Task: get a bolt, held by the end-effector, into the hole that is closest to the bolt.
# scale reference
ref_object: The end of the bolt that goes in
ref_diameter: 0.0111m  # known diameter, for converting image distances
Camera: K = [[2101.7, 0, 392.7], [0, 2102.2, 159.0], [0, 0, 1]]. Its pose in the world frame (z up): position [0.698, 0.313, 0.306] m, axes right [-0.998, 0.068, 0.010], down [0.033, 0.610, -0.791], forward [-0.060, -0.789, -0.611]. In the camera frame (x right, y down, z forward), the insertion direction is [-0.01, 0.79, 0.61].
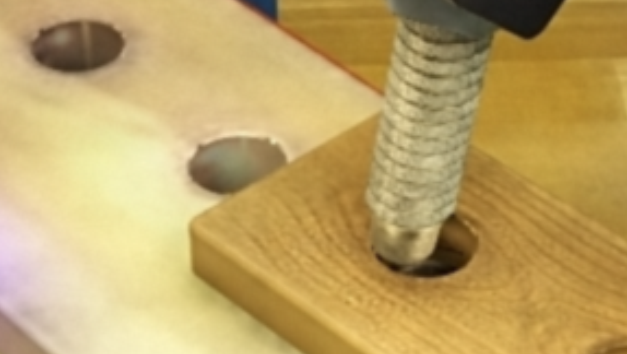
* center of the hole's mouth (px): (424, 242)
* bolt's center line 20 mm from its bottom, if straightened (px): (403, 118)
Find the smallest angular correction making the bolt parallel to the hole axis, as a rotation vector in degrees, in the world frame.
[4, 7, 0]
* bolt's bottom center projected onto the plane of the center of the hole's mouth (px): (401, 263)
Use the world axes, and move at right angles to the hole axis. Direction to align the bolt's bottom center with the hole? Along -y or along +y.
-y
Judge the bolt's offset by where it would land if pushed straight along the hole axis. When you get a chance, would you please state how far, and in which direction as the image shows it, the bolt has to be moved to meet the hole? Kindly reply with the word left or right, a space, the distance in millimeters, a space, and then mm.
right 3.0 mm
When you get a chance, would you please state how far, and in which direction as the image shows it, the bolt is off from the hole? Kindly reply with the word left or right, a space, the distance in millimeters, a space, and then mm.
left 3.0 mm
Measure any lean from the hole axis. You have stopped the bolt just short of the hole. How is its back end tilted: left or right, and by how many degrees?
Right, 8°
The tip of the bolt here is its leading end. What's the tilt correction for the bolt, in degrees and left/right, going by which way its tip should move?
8° right
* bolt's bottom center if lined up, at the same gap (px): (425, 222)
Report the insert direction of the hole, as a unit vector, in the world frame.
[0.00, 0.00, -1.00]
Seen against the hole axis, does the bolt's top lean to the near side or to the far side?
near side
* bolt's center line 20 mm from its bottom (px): (425, 126)
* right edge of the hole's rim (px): (477, 243)
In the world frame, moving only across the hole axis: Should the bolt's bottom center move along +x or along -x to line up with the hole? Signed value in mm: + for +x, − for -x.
-3.4
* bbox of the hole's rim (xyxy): [372, 209, 477, 276]
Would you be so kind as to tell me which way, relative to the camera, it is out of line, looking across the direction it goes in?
Toward the camera
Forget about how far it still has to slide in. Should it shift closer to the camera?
No
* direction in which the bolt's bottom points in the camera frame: [-0.14, 0.74, 0.66]
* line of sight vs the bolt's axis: 47 degrees
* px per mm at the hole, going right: 7.7
